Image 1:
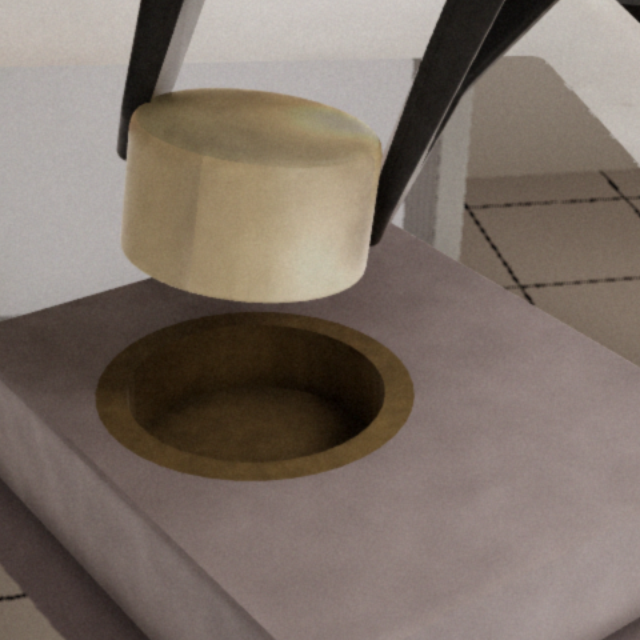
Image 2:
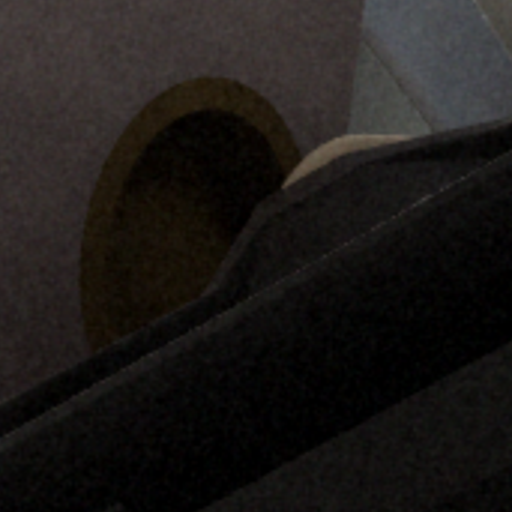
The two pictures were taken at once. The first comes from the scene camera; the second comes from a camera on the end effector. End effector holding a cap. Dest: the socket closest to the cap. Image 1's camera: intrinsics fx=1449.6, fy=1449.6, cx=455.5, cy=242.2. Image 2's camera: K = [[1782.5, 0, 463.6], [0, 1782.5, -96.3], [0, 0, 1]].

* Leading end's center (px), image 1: (244, 252)
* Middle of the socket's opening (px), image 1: (257, 388)
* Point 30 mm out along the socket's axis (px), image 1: (258, 176)
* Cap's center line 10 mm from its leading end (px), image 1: (253, 176)
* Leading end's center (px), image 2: (352, 268)
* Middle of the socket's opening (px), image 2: (205, 250)
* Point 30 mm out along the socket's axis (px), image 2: (415, 274)
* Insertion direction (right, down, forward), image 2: [-0.84, 0.02, 0.54]
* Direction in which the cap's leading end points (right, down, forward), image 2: [-0.76, 0.05, 0.64]
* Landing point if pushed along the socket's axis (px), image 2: (215, 253)
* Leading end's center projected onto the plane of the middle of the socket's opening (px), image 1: (244, 392)
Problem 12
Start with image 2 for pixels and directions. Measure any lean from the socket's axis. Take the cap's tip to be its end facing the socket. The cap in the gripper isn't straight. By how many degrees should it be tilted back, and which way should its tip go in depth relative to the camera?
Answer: 7°, tip toward the camera
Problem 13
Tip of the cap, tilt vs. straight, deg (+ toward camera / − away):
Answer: -7°
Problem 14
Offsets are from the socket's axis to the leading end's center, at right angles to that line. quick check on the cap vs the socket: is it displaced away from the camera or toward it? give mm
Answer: away from the camera, 1.9 mm
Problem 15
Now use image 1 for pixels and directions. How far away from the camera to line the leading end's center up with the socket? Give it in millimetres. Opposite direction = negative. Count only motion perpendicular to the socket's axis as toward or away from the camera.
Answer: 1.0
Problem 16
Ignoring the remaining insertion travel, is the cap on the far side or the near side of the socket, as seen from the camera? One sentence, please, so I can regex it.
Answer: It is on the near side.
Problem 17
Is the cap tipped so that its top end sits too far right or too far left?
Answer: right
